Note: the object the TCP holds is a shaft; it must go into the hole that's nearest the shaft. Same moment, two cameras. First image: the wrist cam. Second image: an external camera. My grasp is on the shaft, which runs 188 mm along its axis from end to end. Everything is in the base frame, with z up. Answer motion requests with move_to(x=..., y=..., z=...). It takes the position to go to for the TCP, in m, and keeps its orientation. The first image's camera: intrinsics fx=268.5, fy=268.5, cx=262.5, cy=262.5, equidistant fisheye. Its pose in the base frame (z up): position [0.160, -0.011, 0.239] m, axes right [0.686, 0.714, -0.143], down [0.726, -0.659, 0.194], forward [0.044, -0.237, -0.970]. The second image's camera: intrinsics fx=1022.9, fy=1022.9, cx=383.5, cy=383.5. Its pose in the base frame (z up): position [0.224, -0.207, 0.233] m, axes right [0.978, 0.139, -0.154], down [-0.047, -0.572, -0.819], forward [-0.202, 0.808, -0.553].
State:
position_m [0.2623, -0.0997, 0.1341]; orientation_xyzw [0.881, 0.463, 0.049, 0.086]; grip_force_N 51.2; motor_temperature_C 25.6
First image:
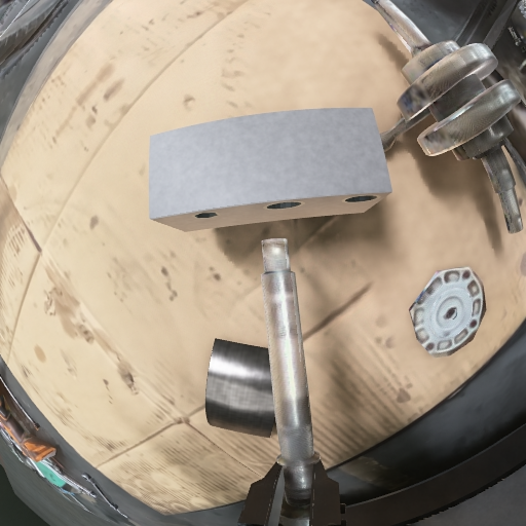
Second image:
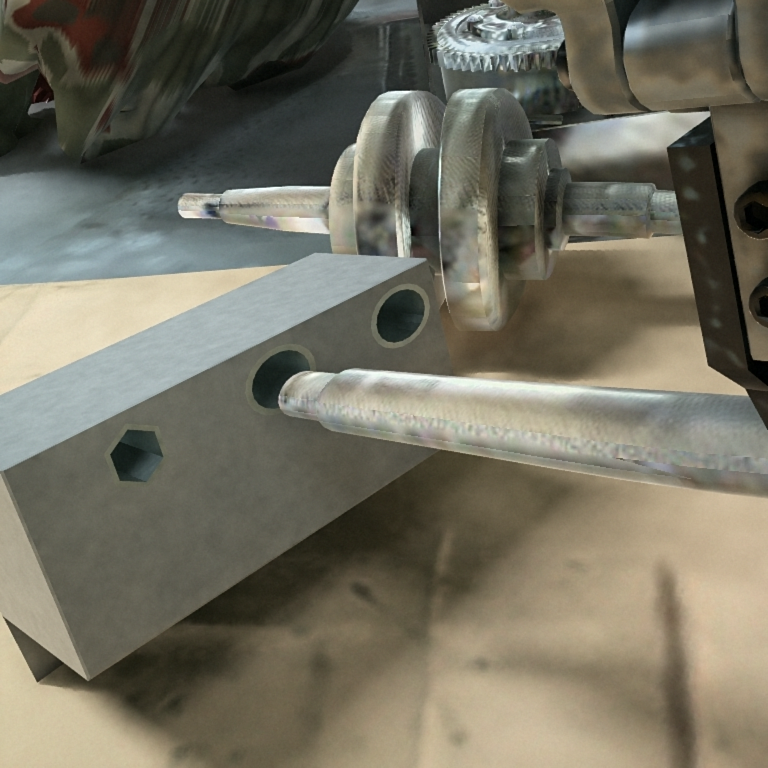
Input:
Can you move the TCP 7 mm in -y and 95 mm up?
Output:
move_to(x=0.2623, y=-0.1067, z=0.2291)
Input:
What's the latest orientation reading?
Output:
[0.881, 0.463, 0.049, 0.086]
